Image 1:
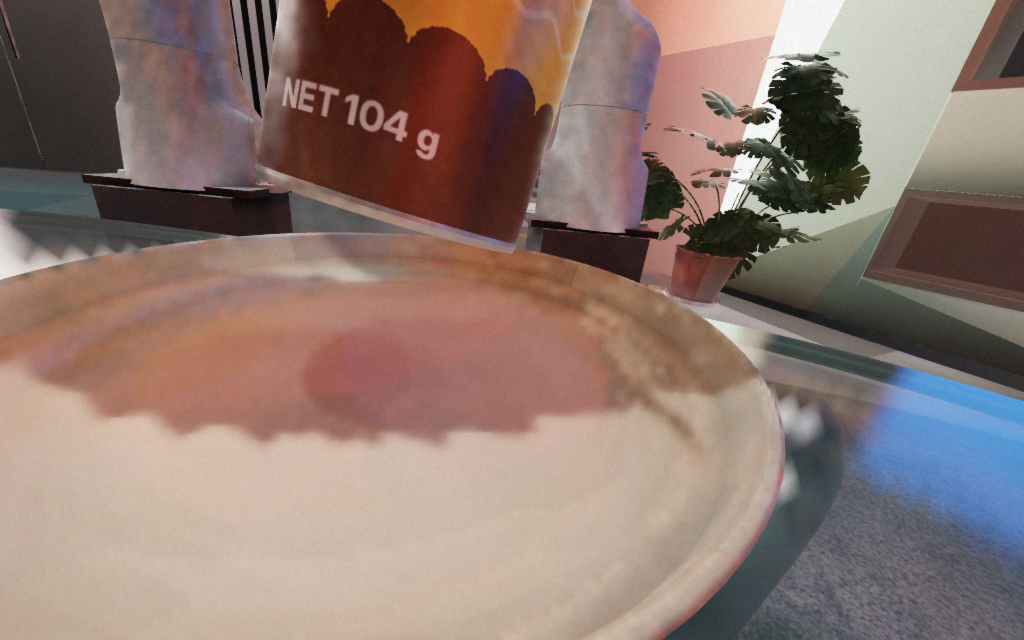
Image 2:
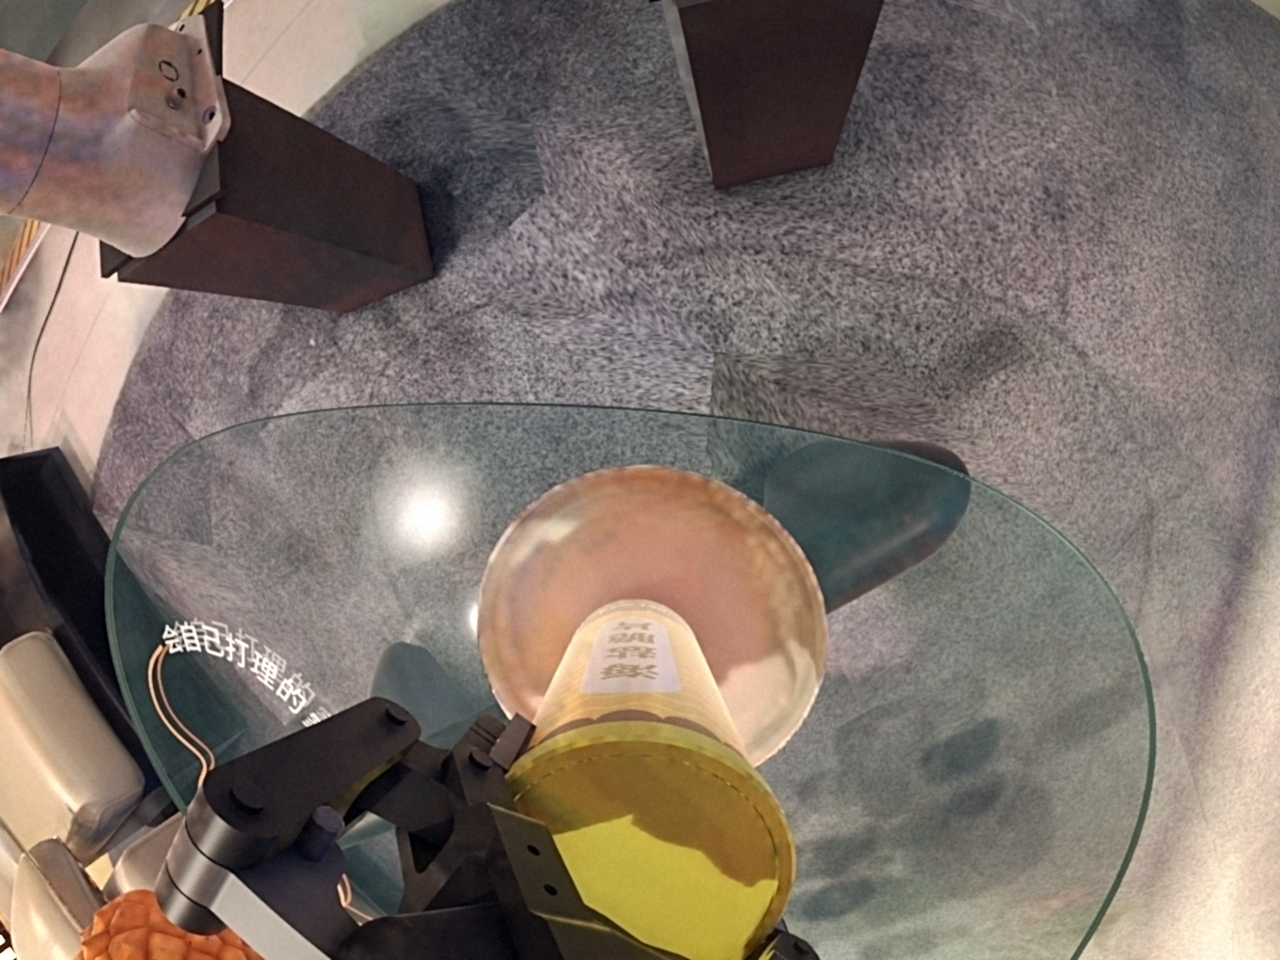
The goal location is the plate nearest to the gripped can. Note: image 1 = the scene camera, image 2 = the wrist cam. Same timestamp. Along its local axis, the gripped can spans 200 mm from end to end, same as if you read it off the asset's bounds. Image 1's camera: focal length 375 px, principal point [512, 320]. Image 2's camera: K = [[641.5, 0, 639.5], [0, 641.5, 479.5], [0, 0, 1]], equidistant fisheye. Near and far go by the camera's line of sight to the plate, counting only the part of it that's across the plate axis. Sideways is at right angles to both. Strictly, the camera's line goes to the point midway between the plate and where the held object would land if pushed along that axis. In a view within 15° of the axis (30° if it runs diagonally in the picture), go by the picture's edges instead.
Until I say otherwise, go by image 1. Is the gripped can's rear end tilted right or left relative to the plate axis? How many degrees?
right, 13°
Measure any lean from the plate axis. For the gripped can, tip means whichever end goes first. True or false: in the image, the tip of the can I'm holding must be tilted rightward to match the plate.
True
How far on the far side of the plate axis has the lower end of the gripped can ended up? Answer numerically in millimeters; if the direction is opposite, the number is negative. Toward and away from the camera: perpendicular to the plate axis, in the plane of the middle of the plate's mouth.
0.6
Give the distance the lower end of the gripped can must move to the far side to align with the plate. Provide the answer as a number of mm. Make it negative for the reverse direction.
-0.6
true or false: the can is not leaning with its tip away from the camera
true
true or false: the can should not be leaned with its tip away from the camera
false
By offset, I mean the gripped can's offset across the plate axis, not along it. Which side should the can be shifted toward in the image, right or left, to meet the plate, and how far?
Right, 1.6 mm
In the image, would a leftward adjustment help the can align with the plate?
No
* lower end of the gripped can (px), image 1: [399, 216]
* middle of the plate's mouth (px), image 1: [405, 296]
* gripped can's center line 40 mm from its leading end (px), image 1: [435, 62]
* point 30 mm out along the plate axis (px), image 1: [405, 193]
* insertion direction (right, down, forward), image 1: [-0.11, 0.92, 0.38]
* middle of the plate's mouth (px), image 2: [644, 646]
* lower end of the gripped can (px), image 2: [633, 664]
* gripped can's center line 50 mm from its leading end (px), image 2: [633, 691]
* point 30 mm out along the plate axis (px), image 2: [635, 669]
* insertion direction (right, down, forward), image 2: [0.17, -0.13, 0.98]
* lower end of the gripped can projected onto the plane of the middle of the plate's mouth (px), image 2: [641, 646]
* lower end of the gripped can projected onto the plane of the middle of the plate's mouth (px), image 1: [399, 295]
